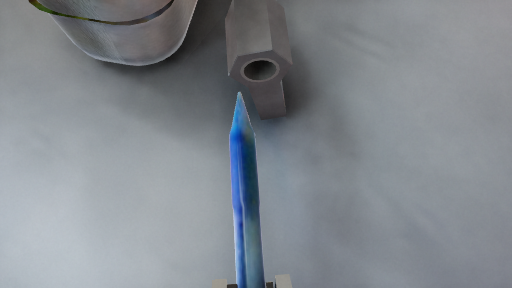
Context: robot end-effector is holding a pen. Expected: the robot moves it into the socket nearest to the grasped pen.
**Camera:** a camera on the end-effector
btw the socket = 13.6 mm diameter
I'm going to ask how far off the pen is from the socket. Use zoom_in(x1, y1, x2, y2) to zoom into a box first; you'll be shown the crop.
zoom_in(120, 0, 310, 190)
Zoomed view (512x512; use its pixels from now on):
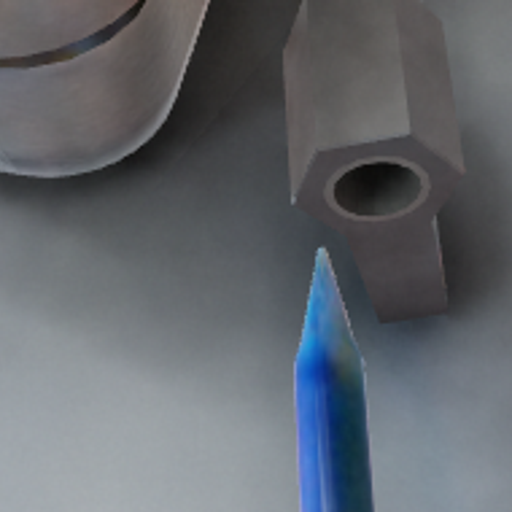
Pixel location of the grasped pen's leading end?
[322, 249]
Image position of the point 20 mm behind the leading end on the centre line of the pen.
[330, 375]
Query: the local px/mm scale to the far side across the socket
3.9
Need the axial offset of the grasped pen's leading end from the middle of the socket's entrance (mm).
14.5
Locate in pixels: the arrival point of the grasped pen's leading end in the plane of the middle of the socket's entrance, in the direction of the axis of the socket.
[316, 167]
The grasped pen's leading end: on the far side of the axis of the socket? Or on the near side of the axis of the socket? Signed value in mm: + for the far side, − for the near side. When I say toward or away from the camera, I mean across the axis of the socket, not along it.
-7.0
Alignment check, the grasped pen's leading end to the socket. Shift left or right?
right
